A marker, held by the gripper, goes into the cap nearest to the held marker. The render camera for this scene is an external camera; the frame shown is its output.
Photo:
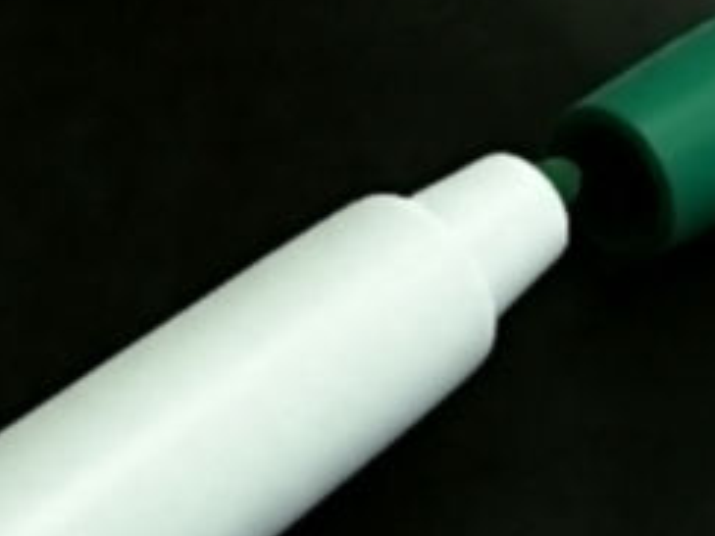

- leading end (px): (568, 173)
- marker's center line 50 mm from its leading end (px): (156, 476)
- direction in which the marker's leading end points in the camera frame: [0.65, -0.47, 0.60]
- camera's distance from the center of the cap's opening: 14.7 cm
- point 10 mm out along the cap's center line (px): (526, 231)
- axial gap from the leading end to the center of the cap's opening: 2.6 mm
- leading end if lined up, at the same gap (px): (586, 197)
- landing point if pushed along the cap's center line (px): (588, 162)
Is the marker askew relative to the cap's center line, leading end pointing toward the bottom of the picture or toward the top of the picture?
up
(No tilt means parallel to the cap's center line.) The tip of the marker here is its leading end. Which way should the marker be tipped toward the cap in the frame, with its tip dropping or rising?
dropping
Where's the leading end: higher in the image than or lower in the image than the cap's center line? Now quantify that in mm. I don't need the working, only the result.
higher, 2.7 mm
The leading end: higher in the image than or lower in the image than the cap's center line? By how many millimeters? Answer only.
higher, 2.7 mm
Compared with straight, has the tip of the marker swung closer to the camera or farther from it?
farther
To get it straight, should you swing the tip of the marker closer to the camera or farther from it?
closer
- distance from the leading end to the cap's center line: 2.8 mm
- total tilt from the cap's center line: 9 deg
